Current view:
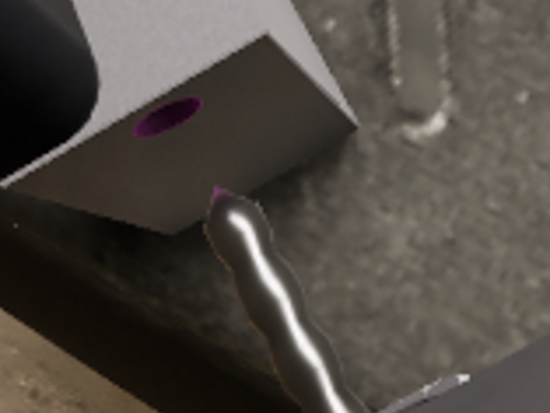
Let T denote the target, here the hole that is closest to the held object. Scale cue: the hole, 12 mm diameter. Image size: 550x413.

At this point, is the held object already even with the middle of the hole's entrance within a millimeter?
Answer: No
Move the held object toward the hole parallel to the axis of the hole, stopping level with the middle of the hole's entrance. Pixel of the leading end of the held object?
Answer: (178, 112)
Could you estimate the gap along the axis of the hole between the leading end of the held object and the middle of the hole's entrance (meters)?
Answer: 0.014
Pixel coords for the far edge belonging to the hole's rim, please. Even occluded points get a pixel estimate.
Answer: (173, 127)
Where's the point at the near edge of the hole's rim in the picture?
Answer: (162, 106)
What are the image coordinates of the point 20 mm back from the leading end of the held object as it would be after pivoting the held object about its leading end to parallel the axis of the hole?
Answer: (271, 296)
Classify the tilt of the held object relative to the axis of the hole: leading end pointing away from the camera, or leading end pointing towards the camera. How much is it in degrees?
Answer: 1 degree away
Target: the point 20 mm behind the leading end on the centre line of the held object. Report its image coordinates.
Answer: (271, 295)
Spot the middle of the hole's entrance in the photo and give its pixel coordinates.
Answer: (167, 117)
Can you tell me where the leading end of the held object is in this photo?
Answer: (215, 186)
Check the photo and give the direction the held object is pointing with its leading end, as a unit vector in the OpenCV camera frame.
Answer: [-0.46, -0.81, 0.36]
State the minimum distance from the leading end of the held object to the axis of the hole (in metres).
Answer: 0.002
